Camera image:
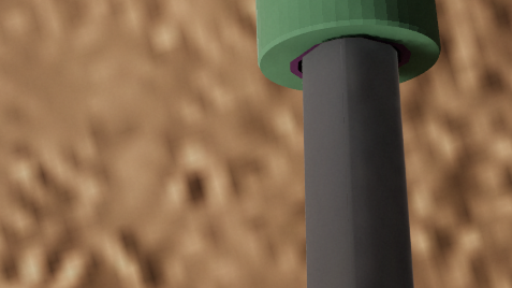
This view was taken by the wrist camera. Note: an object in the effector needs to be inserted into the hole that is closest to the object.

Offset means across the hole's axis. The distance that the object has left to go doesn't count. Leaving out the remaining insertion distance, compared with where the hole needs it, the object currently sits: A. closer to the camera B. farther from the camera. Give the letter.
A

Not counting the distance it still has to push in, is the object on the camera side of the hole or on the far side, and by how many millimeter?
On the camera side, 3 mm.

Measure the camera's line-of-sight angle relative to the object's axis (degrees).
65

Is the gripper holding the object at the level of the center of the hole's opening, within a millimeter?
yes

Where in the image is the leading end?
(349, 59)

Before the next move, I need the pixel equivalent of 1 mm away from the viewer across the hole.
2.8

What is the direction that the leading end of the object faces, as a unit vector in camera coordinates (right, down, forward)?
[-0.06, -0.91, 0.42]

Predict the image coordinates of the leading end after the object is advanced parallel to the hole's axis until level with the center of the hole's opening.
(349, 53)

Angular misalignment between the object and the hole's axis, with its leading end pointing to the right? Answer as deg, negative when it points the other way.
2

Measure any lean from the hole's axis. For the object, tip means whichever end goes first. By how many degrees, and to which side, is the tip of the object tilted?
2° to the right

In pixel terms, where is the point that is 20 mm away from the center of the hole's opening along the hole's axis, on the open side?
(362, 210)

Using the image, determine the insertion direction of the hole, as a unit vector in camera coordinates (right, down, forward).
[-0.09, -0.92, 0.37]

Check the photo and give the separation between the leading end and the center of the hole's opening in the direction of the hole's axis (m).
0.001

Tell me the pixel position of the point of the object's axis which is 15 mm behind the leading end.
(354, 169)

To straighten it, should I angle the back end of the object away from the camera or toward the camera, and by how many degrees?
Away from the camera, 3 degrees
